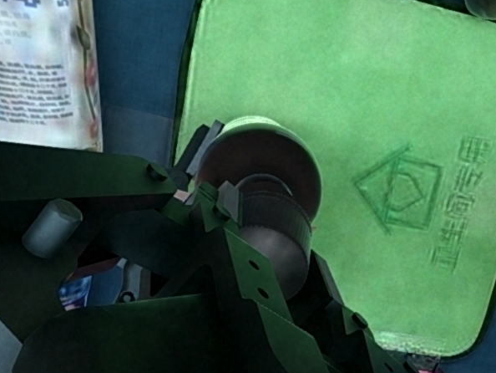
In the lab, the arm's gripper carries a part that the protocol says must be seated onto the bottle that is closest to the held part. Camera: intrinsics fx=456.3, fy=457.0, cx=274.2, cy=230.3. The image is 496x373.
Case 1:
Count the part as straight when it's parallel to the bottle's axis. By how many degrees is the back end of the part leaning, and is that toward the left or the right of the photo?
10°, toward the left.

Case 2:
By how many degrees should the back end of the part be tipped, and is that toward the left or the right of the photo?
10°, toward the right.

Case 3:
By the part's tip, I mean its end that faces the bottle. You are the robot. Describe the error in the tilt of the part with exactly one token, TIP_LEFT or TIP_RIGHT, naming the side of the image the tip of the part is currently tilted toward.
TIP_RIGHT

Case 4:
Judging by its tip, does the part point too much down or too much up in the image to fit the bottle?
up

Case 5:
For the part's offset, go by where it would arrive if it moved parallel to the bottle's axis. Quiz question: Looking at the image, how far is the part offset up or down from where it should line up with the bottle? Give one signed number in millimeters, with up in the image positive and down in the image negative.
-0.6 mm

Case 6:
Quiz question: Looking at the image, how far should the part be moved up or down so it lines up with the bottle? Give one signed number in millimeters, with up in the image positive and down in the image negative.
+0.6 mm
